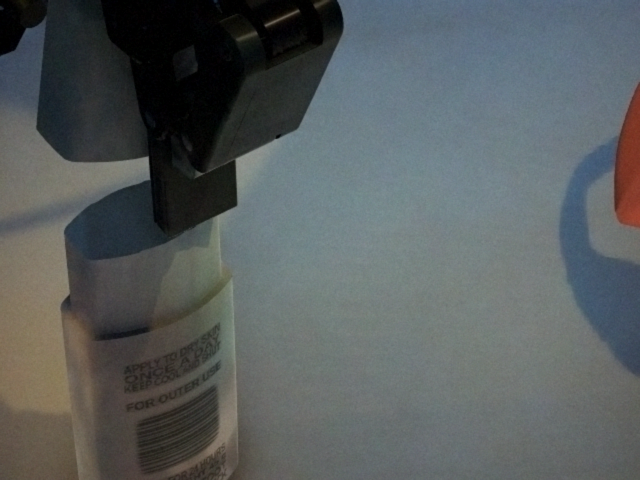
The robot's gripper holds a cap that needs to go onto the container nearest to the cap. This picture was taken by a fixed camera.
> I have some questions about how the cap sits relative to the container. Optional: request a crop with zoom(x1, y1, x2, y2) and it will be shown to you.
zoom(50, 30, 320, 300)
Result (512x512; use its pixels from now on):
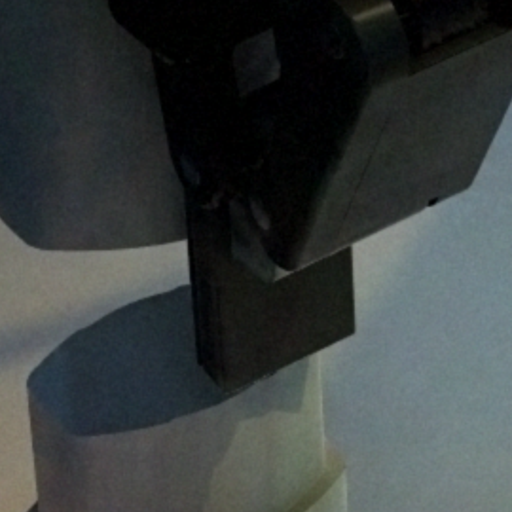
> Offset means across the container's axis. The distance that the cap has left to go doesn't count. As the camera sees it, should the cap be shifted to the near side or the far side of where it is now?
the near side
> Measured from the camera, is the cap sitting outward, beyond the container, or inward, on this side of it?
Outward
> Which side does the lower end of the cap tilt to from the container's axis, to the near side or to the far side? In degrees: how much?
2.9 degrees to the near side
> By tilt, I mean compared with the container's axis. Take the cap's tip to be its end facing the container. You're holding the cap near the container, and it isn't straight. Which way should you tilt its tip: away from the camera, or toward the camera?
away
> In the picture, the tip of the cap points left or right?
left
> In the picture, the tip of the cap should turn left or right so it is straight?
right
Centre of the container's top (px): [174, 353]
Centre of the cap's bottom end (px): [146, 175]
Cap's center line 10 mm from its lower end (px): [153, 114]
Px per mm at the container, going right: 7.4
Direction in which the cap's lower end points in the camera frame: [-0.14, 0.78, 0.61]
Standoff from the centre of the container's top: 27.7 mm
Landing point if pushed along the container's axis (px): [156, 332]
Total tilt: 8.8 degrees
